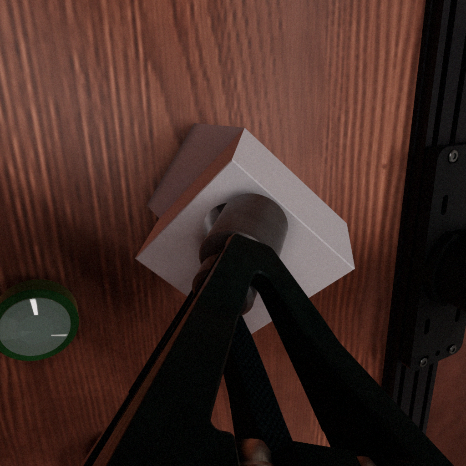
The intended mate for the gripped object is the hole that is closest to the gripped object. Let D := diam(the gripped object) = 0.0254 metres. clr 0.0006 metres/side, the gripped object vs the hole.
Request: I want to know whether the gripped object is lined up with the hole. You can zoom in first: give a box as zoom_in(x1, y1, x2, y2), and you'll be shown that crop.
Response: zoom_in(150, 100, 370, 320)
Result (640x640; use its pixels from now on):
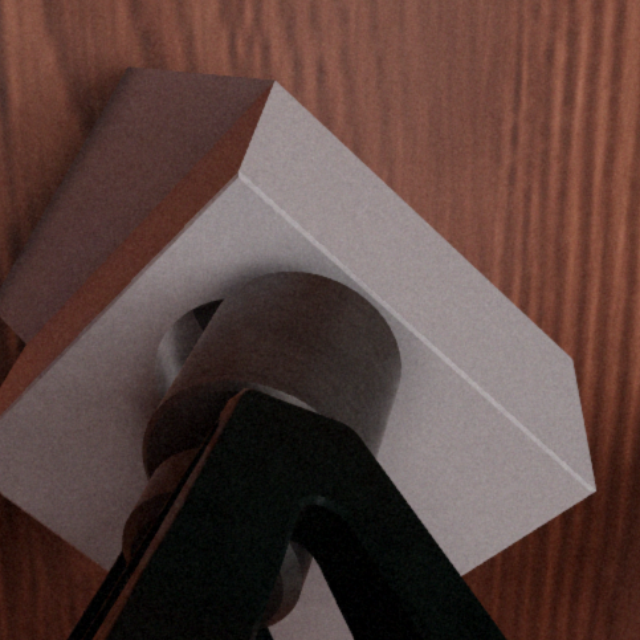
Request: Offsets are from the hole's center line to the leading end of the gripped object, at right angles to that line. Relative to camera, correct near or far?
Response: Far
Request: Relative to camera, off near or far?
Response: Near
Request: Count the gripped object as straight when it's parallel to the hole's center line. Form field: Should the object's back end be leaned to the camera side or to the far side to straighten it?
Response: The back end should be leaned 2° to the camera side.
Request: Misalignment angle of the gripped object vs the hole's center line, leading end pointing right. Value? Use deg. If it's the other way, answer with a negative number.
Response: +7
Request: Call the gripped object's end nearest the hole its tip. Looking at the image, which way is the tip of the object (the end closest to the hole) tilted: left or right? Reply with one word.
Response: right
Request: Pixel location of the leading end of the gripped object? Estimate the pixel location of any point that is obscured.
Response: [304, 356]
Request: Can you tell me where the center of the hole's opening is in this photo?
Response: [248, 382]
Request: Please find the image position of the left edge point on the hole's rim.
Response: [155, 359]
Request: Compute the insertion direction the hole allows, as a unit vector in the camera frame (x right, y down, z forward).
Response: [0.15, -0.55, 0.82]
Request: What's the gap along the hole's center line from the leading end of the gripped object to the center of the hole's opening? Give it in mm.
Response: 6 mm
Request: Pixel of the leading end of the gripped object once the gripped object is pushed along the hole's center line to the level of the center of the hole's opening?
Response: [308, 333]
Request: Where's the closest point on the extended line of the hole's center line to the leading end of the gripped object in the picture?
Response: [242, 405]
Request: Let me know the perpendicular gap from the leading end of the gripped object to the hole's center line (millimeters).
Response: 12 mm
